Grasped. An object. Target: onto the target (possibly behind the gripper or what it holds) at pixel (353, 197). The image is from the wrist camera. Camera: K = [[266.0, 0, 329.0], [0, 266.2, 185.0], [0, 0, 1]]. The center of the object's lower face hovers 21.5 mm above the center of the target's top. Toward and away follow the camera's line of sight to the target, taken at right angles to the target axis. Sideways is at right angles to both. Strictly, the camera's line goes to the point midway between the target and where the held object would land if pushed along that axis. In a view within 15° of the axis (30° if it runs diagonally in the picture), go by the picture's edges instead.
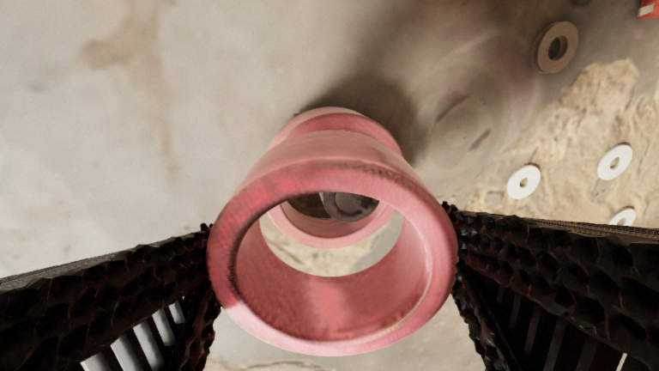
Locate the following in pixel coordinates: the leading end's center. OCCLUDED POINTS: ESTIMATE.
(331, 221)
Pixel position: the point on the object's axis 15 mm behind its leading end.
(332, 246)
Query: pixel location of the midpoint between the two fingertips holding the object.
(331, 235)
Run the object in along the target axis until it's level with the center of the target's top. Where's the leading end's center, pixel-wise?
(321, 196)
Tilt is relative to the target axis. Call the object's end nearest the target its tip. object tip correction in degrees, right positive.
-11
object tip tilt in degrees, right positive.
11
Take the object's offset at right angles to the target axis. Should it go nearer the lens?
No
